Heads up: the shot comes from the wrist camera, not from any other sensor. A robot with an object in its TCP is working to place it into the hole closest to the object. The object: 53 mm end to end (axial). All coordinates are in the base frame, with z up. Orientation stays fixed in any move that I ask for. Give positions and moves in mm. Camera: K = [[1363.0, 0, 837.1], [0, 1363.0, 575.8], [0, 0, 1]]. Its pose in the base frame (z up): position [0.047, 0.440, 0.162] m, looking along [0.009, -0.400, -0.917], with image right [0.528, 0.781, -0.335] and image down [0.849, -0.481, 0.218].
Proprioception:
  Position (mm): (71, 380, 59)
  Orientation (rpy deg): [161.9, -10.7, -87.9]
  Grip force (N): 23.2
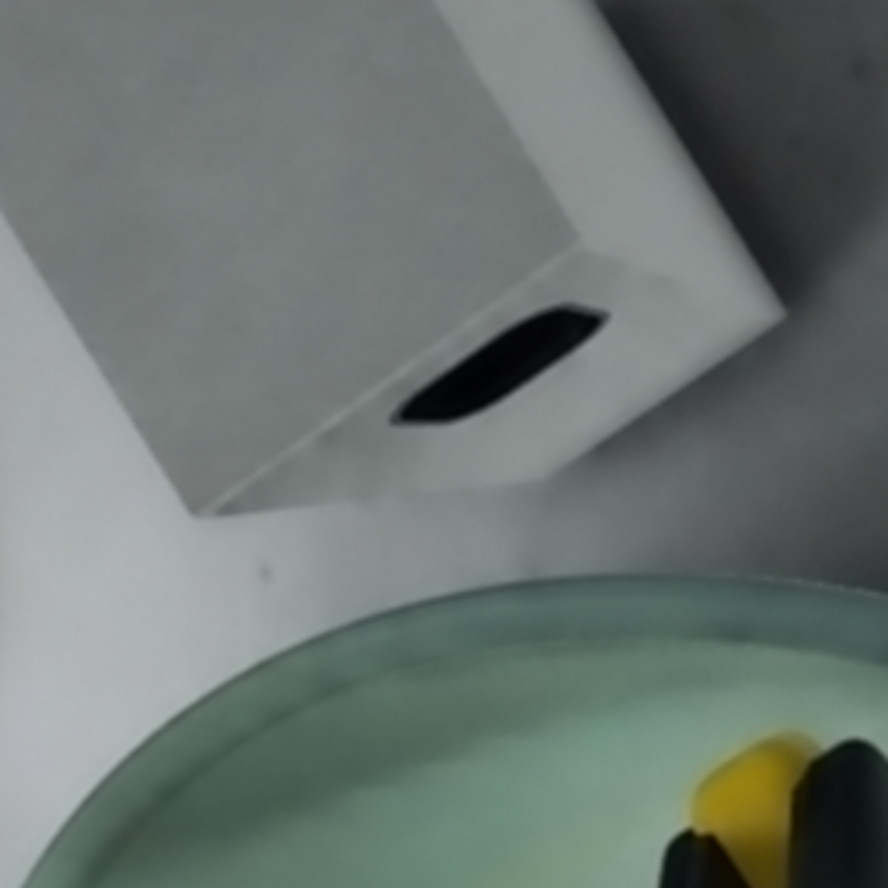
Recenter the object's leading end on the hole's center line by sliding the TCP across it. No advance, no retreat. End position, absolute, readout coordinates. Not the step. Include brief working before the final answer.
Now at (71, 380, 59)
Move by (0, -1, -2)
x: 71 + 0 = 71
y: 380 - 1 = 379
z: 59 - 2 = 57
Answer: (71, 379, 57)
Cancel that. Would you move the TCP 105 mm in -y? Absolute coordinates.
(71, 275, 59)
